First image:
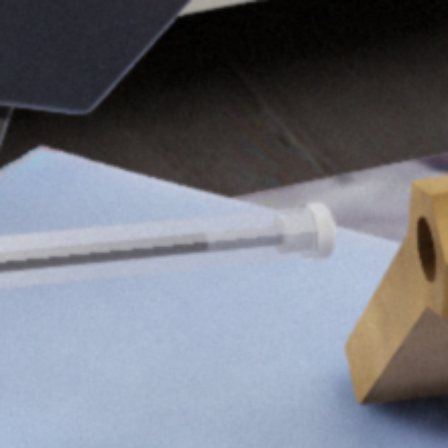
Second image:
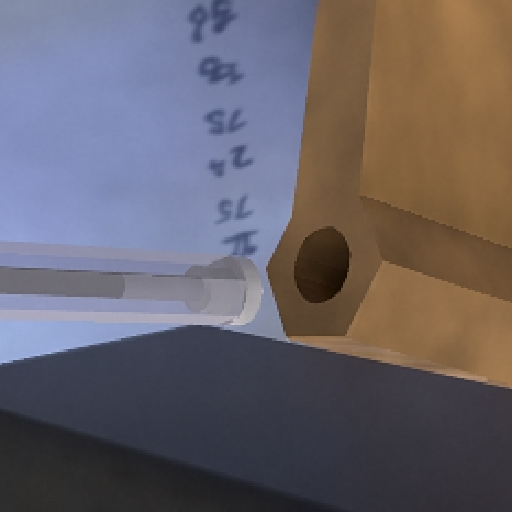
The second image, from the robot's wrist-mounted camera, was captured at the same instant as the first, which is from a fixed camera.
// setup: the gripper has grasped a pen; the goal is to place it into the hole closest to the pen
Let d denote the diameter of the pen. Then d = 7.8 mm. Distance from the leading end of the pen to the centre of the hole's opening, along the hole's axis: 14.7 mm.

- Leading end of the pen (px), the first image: (327, 230)
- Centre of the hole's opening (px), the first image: (426, 249)
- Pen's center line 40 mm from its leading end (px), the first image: (49, 257)
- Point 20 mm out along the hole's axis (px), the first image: (286, 270)
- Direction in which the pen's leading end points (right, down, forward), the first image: [0.92, -0.08, 0.38]
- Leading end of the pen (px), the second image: (243, 290)
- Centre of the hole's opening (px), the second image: (321, 265)
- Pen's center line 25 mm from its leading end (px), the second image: (64, 283)
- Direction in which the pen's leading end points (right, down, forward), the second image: [0.79, 0.16, 0.59]
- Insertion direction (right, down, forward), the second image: [0.78, 0.33, 0.54]
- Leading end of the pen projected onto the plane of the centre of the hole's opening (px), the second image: (333, 317)
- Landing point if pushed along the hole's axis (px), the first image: (430, 215)
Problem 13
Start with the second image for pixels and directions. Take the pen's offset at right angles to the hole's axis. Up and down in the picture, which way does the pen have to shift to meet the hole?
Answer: Up
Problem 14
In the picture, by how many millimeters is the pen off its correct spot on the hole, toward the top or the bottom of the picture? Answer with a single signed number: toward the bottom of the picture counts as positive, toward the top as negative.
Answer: +5.5 mm
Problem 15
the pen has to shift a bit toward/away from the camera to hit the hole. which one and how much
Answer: away, 4.3 mm
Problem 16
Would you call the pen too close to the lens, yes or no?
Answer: Yes
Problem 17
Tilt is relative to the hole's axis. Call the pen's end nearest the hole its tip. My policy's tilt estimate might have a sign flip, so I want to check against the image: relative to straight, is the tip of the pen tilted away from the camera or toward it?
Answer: The tip is tilted away from the camera.
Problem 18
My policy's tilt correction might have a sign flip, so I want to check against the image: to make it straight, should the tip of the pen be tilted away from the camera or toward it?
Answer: The tip should be tilted toward the camera.
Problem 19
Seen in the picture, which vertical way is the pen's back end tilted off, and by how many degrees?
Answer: Down, 10°
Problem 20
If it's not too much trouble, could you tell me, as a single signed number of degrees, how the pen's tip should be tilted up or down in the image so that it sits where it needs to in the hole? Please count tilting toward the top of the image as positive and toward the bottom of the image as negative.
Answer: -10°
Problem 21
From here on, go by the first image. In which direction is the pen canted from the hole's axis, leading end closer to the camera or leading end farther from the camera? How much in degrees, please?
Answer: Farther, 10 degrees
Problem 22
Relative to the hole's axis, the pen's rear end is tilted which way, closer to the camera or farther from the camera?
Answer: Closer
